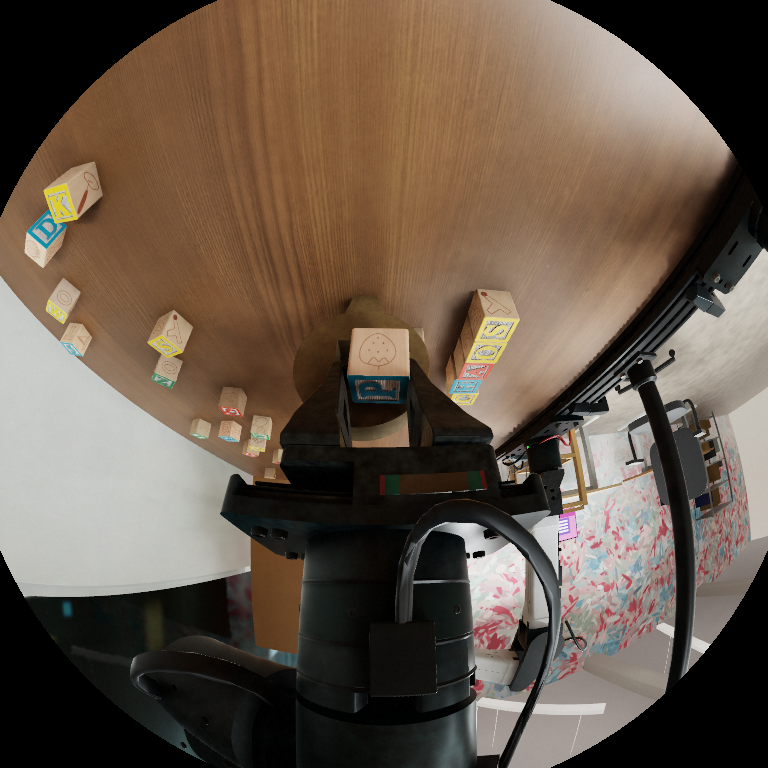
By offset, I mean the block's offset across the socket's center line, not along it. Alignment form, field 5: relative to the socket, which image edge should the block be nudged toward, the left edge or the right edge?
Left edge

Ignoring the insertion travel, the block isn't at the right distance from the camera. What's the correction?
Move it farther from the camera.

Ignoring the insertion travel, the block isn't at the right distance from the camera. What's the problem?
It's too close to the camera.
